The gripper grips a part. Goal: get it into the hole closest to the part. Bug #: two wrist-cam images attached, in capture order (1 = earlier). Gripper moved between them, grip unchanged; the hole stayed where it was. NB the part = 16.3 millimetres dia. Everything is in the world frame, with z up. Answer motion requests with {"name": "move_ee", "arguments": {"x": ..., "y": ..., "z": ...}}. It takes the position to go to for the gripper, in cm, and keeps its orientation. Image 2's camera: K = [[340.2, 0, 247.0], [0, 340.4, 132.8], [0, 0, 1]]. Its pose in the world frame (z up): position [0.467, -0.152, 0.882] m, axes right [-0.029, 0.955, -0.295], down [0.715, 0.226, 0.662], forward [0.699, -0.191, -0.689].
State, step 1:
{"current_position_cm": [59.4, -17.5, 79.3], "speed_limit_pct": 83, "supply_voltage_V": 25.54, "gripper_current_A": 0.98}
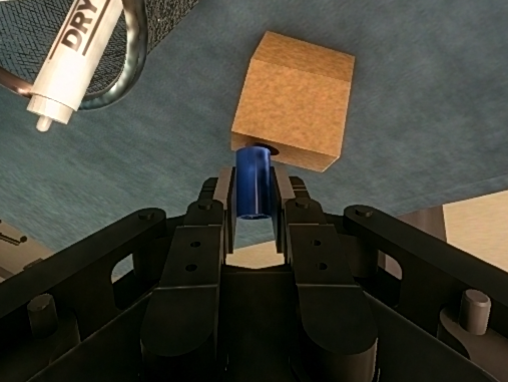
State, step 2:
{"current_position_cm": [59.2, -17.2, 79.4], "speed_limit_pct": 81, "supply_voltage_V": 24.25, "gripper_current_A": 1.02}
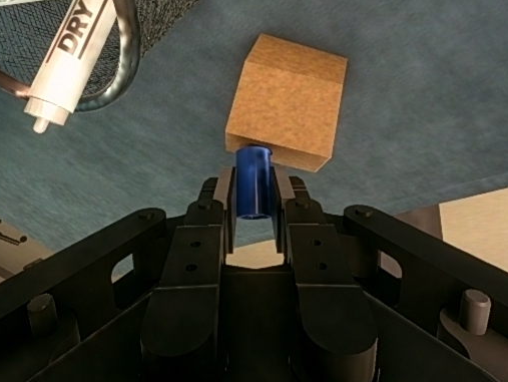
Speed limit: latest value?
81%
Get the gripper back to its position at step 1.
{"name": "move_ee", "arguments": {"x": 59.4, "y": -17.5, "z": 79.3}}
